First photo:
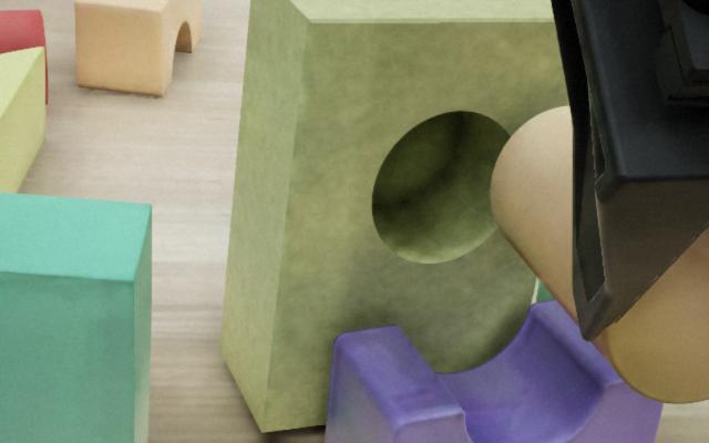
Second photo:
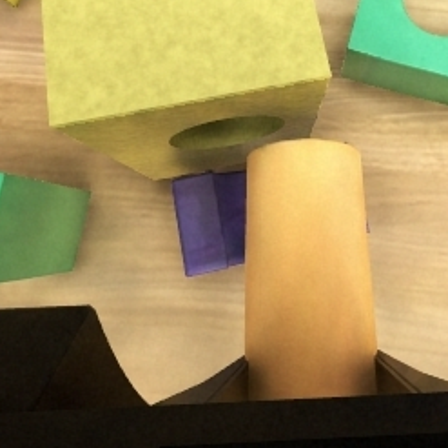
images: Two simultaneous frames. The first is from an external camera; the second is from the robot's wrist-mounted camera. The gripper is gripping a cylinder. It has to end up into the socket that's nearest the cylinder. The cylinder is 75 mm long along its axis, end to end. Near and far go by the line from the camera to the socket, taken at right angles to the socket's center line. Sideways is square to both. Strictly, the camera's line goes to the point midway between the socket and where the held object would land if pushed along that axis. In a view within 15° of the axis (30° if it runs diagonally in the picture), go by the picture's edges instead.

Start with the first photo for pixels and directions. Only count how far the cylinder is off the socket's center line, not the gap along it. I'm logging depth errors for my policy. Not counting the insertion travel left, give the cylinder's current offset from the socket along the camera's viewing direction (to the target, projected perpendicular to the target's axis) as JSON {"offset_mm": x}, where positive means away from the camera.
{"offset_mm": 13.6}
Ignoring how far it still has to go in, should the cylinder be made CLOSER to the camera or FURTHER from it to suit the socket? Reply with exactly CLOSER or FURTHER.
CLOSER
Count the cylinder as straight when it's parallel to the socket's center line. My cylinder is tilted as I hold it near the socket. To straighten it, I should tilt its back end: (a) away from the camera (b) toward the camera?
a
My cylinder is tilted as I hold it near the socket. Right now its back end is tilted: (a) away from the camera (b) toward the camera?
b
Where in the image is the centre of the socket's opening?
(446, 189)
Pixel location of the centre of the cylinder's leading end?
(562, 183)
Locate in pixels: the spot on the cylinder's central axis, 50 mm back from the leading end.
(643, 260)
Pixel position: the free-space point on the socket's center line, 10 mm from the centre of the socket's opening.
(463, 207)
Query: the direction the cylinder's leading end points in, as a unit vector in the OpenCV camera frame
[-0.19, -0.36, 0.91]
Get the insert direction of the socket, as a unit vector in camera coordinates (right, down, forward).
[-0.36, -0.46, 0.81]
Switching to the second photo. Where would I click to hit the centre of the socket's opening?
(227, 133)
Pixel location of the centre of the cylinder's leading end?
(303, 156)
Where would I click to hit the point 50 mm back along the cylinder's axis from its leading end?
(307, 319)
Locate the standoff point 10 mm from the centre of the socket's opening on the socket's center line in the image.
(232, 161)
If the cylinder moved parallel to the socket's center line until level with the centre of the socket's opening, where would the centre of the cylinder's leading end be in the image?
(295, 116)
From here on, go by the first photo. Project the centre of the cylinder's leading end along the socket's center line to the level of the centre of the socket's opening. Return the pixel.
(535, 158)
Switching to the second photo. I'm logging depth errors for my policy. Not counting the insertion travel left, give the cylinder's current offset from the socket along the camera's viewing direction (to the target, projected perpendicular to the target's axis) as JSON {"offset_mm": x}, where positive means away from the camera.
{"offset_mm": -7.0}
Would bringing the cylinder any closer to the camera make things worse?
Yes
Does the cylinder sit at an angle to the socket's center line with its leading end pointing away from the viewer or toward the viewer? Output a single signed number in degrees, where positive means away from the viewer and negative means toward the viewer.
+7.1
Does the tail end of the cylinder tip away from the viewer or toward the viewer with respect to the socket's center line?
Toward
